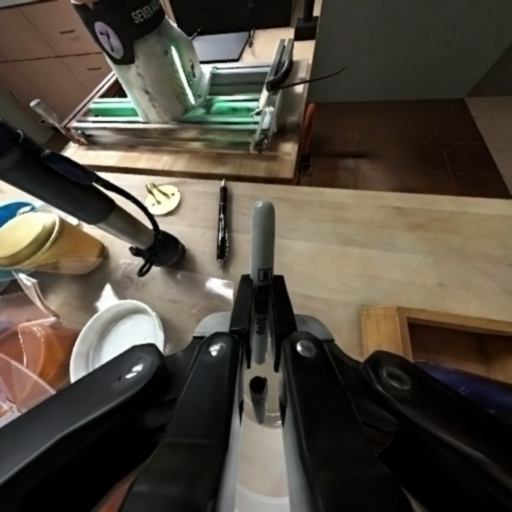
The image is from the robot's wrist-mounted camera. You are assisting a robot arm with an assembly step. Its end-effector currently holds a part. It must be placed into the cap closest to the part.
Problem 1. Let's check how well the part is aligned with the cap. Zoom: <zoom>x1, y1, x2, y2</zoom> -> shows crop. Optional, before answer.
<zoom>210, 320, 320, 430</zoom>
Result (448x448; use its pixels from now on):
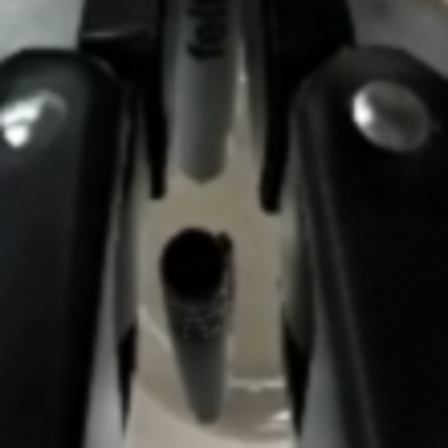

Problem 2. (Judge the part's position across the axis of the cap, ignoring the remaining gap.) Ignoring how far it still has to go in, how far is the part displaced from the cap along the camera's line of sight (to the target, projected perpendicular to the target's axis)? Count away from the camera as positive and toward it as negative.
-2.4 mm

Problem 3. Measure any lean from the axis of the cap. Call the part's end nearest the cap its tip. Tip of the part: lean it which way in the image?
Right

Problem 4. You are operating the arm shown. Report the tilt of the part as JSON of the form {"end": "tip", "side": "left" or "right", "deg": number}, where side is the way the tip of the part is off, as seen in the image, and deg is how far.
{"end": "tip", "side": "left", "deg": 4.4}
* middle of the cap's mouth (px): (192, 262)
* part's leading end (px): (201, 181)
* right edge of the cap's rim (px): (221, 258)
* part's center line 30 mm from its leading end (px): (204, 47)
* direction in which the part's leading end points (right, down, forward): [-0.01, 0.92, 0.38]
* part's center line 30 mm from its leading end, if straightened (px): (189, 50)
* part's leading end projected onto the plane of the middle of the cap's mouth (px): (209, 275)
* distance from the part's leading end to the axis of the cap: 3.7 mm
